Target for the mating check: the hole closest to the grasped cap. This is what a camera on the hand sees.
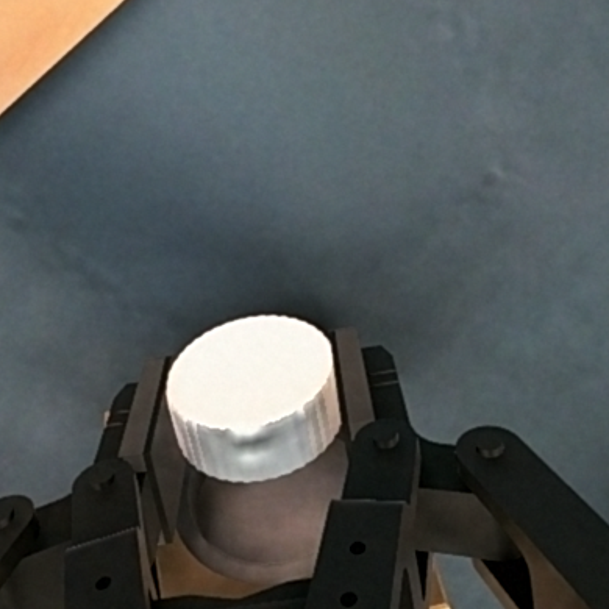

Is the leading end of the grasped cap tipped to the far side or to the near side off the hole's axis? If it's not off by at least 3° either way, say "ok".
near side
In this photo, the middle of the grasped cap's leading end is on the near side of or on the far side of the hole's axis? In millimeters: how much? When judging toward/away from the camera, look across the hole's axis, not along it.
3 mm to the far side
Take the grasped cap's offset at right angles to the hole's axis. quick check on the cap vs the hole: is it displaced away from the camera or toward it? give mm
away from the camera, 3 mm
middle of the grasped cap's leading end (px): (260, 415)
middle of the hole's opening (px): (275, 476)
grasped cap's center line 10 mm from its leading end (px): (252, 380)
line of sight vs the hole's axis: 38°
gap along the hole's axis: 17 mm
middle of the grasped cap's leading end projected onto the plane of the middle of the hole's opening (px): (274, 464)
